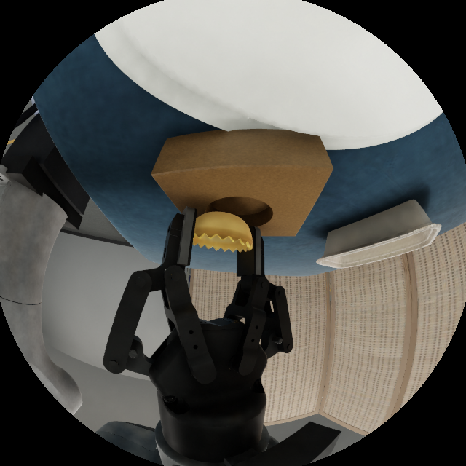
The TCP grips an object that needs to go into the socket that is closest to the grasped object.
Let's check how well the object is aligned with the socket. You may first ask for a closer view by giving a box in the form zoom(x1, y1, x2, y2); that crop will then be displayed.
zoom(120, 120, 310, 310)
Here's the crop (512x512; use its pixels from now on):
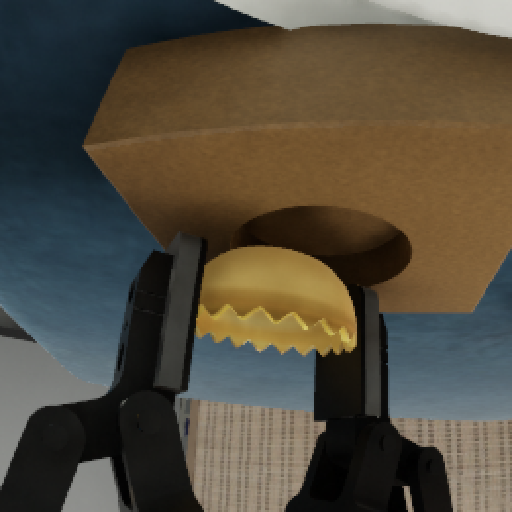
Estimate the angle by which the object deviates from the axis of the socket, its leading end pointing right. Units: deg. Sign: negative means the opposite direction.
3
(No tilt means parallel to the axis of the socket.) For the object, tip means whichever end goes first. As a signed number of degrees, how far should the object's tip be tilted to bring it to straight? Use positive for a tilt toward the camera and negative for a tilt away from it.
-6°
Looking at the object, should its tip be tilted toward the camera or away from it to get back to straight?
away
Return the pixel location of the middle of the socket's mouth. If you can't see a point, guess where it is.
(320, 256)
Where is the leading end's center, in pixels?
(276, 262)
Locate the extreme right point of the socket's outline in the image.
(409, 262)
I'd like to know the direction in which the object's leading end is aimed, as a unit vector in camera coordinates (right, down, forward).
[0.11, -0.96, 0.26]
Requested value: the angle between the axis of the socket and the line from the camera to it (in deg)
63
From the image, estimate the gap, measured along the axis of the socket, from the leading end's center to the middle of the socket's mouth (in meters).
0.0021
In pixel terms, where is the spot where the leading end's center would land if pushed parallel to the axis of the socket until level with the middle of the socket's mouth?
(276, 255)
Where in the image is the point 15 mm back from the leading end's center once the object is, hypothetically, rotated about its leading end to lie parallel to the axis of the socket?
(272, 314)
